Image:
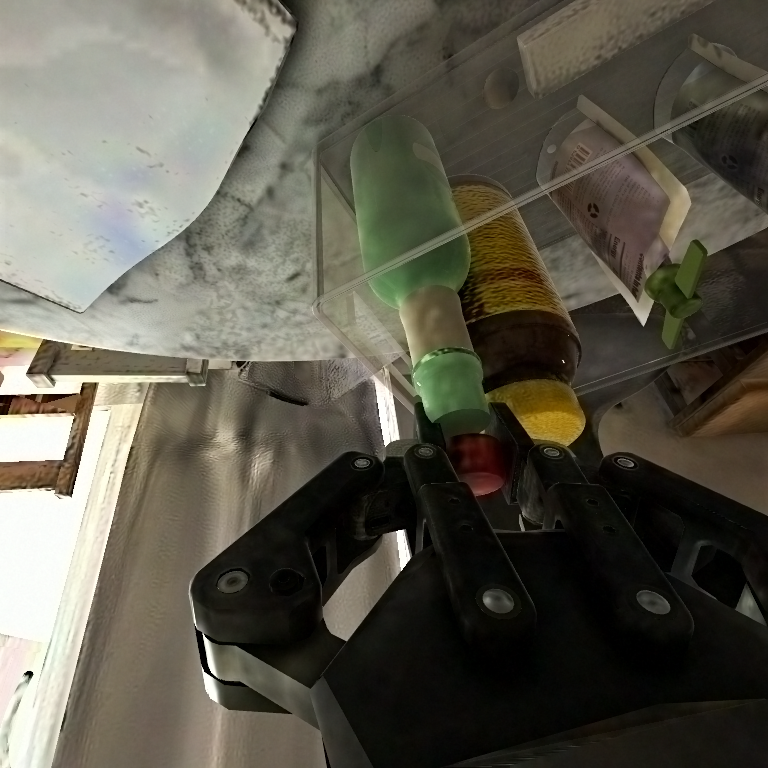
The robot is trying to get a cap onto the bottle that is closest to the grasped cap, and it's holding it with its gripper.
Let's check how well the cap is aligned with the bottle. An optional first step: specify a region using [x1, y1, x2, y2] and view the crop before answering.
[400, 370, 520, 490]
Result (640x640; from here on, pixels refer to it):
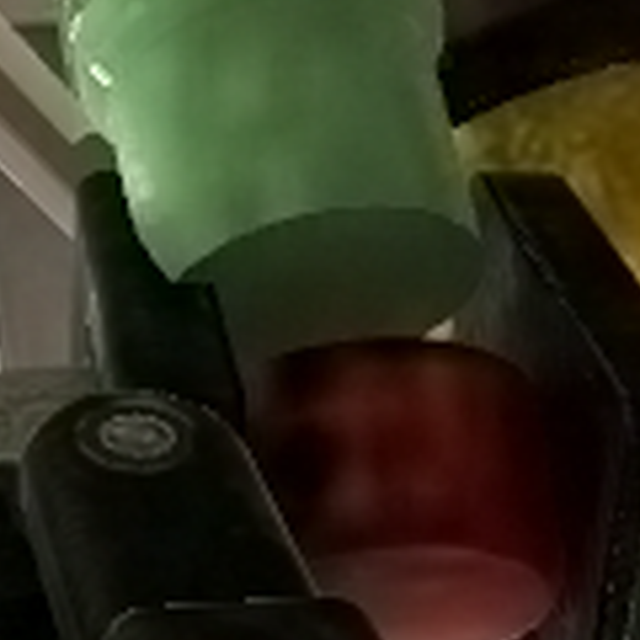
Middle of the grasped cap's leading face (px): (352, 422)
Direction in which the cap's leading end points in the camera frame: [-0.03, -0.82, 0.58]
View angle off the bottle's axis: 62 degrees
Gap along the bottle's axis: 5.7 mm
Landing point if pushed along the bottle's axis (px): (333, 345)
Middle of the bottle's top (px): (321, 297)
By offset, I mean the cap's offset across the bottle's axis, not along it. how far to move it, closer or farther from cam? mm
closer, 7.0 mm
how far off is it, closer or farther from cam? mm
farther, 7.0 mm
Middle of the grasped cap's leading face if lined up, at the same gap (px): (341, 375)
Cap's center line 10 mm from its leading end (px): (373, 564)
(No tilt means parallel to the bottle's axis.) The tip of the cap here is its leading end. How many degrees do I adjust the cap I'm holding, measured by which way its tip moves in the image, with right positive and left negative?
-5°
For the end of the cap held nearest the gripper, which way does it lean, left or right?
left
